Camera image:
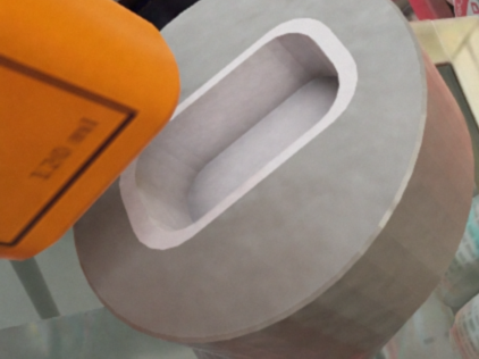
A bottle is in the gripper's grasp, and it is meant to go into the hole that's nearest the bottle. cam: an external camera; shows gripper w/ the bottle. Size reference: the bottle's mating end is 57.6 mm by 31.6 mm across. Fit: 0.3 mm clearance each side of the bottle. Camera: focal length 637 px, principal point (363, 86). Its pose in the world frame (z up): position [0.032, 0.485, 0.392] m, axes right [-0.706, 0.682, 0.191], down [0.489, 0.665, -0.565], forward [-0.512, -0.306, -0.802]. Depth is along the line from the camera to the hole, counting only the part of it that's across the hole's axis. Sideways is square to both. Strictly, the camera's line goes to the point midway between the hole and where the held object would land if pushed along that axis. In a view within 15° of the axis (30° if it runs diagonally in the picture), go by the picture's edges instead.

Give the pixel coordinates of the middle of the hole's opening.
(233, 126)

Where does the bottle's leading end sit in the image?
(94, 142)

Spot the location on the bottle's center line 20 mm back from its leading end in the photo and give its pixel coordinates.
(10, 114)

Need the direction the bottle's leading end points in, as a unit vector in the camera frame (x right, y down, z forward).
[0.48, 0.35, 0.80]

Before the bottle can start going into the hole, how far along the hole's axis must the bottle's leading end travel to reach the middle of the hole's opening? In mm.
22.7 mm

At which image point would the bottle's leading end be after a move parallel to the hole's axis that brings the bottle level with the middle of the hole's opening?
(160, 181)

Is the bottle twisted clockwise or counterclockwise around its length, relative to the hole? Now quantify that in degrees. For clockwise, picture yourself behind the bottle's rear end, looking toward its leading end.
Counterclockwise, 1 degree

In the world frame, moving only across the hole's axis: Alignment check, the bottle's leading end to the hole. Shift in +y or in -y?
+y

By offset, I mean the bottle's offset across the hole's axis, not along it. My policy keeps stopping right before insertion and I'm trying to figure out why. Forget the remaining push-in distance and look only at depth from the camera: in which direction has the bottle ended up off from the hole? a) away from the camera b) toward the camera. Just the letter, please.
a

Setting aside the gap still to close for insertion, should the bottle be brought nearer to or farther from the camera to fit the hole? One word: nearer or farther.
nearer

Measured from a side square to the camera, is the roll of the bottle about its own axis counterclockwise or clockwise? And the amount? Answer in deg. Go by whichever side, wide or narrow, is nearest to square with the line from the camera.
Clockwise, 32 degrees

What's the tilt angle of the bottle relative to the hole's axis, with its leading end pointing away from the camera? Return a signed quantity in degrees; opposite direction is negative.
0

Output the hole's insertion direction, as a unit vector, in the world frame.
[-0.44, 0.36, -0.82]

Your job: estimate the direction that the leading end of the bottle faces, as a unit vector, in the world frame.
[-0.58, 0.32, -0.75]

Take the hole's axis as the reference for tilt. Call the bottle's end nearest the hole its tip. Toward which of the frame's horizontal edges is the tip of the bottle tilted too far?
Toward the top edge

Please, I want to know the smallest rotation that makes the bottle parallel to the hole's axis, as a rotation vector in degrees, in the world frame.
[0, -9, -4]
